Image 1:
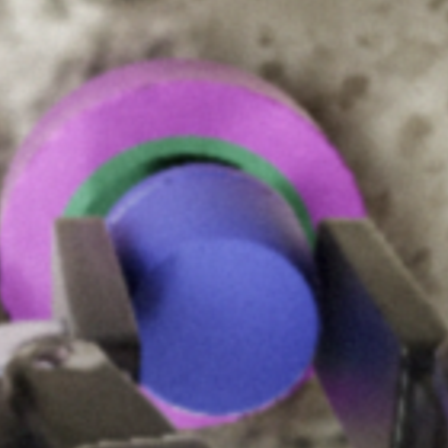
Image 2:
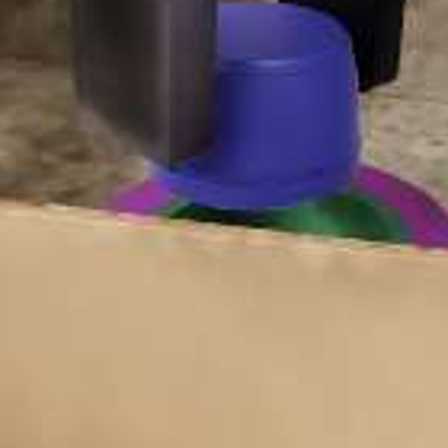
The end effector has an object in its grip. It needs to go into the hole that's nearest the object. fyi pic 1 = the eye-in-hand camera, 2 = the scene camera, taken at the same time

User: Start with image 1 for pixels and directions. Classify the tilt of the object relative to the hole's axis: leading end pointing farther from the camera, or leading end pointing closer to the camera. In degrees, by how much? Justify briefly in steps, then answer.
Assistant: Leading end at (198, 263)
20 mm back along its center line: (220, 323)
If it were straight, that would be at (220, 324)
The difference has a component of 0.6 px closer to the camera
At about 6.94 px/mm, that's 0.6 / 6.94 = 0.1 mm
Its rear end leans asin(0.1 / 20) = 0° that way
Final answer: 0°
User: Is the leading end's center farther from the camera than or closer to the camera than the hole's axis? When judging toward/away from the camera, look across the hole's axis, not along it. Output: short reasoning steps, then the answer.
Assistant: Image 1: leading end at (198, 263), hole at (183, 262)
Image 2: leading end at (256, 161), hole at (276, 239)
Let g be the gap along the axis, d the offset away from image 1's camera, and s the offset to the right in image 1
s ≈ 2.1 mm
In image 1 it looks 0.8 mm out along the axis: 0.41 g + 0.91 d - 0.01 s = 0.8
In image 2 it looks 12.0 mm out along the axis: 0.84 g - 0.25 d + 0.48 s = 12.0
Solving: g = 11.8 mm, d = -4.4 mm
Final answer: Closer
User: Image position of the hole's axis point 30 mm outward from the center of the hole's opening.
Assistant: (213, 351)
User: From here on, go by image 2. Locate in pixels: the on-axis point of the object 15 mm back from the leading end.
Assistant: (256, 70)
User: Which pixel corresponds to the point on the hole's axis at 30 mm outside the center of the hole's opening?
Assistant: (277, 60)
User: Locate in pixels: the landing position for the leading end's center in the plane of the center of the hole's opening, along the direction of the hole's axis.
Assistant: (256, 226)
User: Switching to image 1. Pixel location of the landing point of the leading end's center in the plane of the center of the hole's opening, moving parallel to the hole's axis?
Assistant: (187, 233)
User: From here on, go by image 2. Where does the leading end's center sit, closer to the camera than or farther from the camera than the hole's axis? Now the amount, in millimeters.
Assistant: 3.9 mm farther
